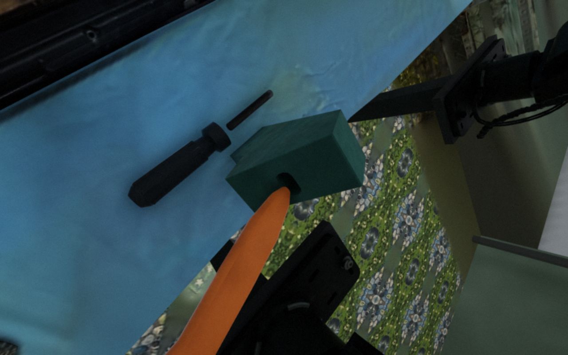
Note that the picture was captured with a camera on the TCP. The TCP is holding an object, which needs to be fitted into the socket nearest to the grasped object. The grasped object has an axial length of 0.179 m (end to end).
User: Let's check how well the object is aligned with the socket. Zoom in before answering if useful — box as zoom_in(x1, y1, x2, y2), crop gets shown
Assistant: zoom_in(190, 130, 340, 280)
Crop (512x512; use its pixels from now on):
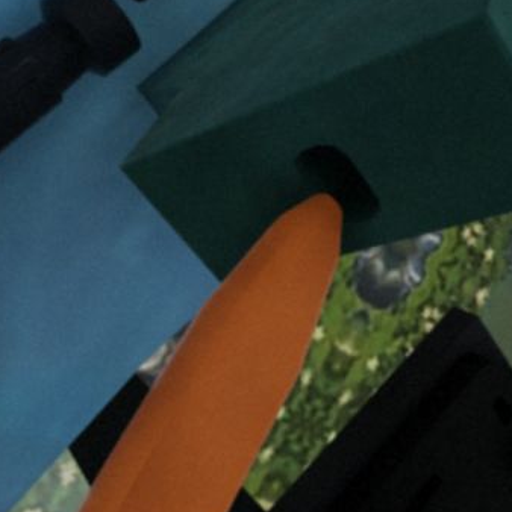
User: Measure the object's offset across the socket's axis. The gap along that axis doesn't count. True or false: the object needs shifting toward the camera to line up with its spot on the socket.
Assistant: True
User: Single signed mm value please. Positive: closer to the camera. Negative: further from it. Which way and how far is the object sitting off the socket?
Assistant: -5
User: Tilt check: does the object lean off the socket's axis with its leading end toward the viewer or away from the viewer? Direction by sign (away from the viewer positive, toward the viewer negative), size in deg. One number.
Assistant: -4.5
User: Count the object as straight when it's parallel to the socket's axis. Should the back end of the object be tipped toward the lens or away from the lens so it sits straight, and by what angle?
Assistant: Toward the lens, 4.5°
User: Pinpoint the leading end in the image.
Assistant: (326, 206)
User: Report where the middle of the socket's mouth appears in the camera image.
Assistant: (337, 185)
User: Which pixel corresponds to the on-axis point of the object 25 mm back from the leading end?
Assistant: (260, 322)
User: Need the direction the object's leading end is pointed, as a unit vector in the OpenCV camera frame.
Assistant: [0.39, -0.64, 0.66]
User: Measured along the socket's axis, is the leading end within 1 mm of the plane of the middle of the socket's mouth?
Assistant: yes
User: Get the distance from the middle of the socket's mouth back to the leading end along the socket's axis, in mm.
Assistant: 1
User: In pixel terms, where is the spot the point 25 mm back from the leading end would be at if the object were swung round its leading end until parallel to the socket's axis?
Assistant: (271, 320)
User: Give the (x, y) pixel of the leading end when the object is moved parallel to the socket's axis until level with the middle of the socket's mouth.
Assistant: (327, 203)
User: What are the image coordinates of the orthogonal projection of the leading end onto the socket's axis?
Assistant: (336, 187)
